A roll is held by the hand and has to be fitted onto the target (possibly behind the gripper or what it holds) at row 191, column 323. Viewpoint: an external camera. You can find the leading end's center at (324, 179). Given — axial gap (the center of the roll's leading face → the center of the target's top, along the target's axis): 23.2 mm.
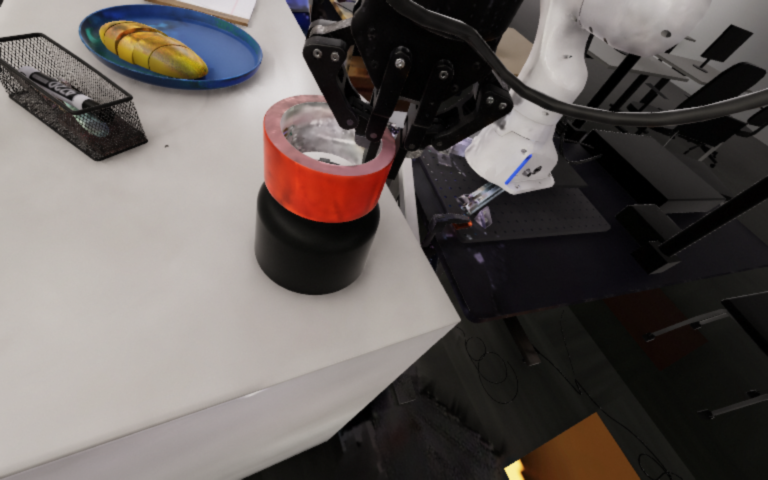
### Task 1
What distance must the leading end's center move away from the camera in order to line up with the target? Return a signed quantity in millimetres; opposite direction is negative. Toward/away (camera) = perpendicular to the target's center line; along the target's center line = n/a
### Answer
9.8

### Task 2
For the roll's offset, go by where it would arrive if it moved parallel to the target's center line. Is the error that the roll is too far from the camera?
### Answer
No

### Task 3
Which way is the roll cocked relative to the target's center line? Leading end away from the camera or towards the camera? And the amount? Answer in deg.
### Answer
1 degree towards

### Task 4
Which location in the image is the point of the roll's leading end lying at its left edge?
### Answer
(265, 166)

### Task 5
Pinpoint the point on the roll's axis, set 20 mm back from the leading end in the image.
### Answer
(328, 161)

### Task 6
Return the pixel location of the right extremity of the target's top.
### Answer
(365, 200)

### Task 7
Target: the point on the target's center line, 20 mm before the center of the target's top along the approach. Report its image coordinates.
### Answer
(326, 175)

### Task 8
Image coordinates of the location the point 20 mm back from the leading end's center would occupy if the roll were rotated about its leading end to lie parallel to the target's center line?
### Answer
(328, 161)
